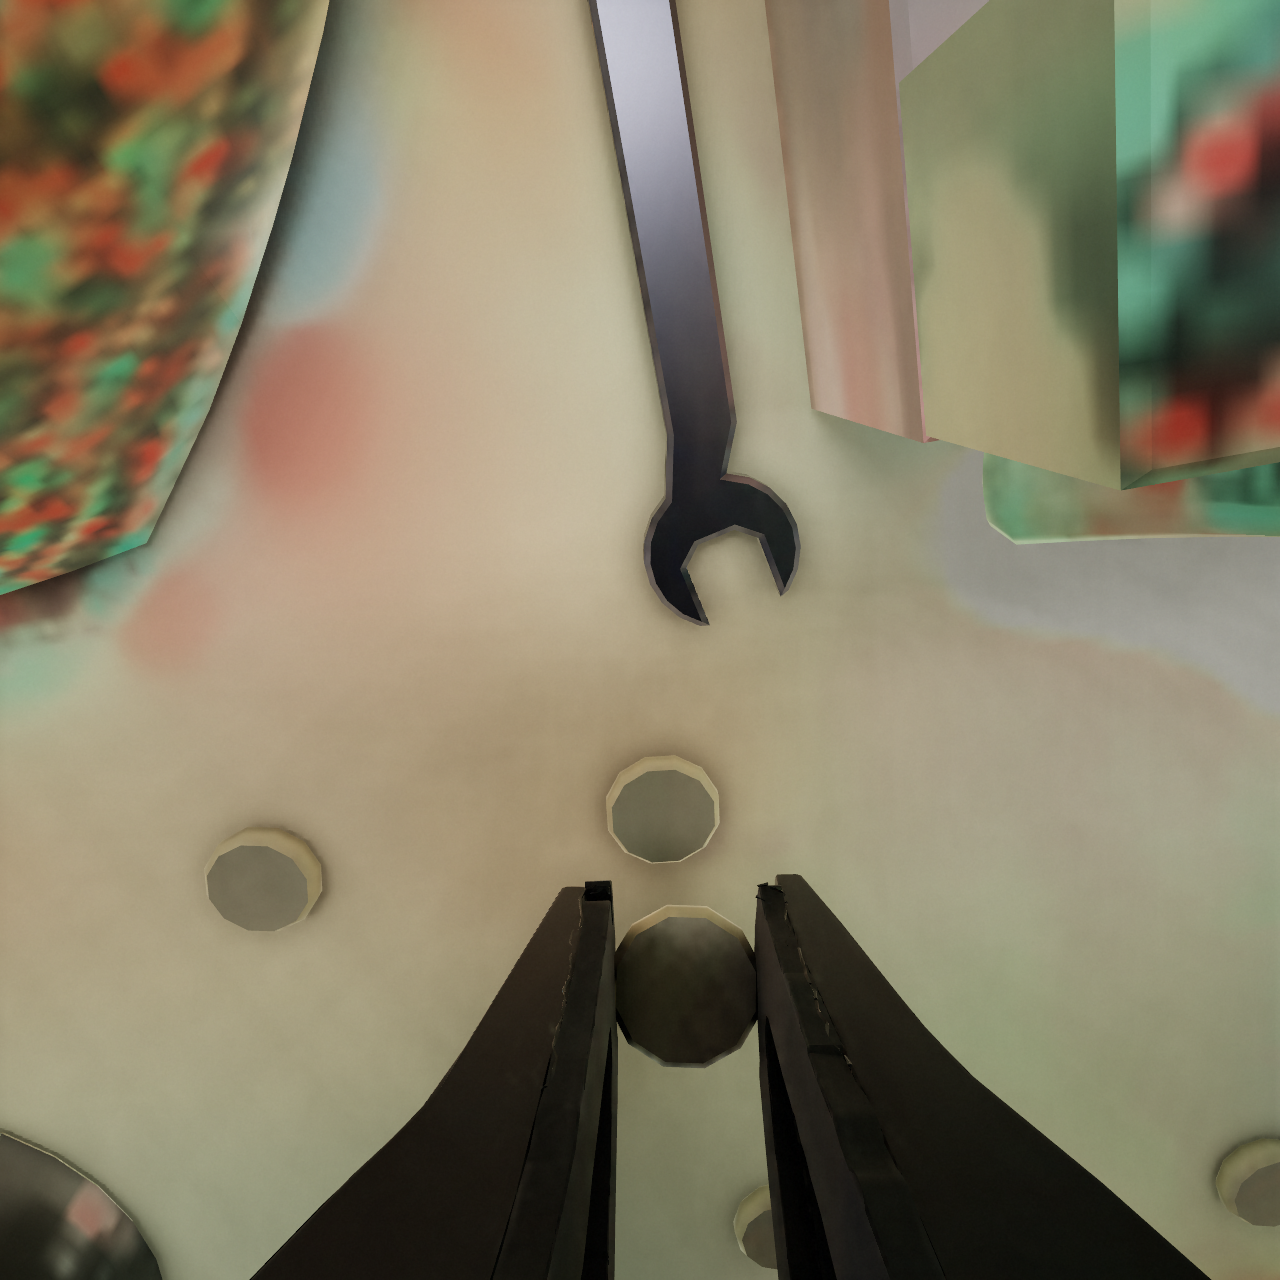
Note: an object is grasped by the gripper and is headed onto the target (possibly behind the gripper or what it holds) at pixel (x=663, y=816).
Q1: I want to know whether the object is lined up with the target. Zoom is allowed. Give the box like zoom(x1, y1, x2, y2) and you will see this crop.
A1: zoom(400, 670, 900, 1170)
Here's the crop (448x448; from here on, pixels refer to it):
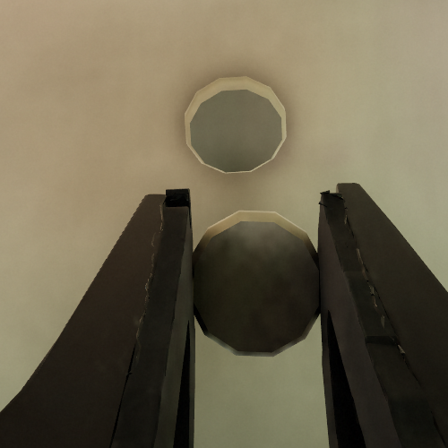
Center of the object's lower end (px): (255, 277)
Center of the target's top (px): (236, 131)
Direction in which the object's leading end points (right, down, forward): [0.02, 0.13, 0.99]
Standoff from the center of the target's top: 32.1 mm
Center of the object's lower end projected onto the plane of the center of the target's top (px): (239, 142)

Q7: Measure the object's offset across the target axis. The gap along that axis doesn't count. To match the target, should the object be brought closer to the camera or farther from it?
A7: Closer

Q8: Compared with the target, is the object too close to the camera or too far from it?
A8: Too far

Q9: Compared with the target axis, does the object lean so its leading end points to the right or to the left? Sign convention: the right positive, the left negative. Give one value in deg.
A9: 0

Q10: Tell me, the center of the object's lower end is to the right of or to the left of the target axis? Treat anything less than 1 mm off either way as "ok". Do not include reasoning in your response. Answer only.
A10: ok

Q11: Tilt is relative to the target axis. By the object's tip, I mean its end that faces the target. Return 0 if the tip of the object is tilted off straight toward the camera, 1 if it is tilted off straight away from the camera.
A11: 1

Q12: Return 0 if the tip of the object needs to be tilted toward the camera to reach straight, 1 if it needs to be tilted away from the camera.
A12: 0
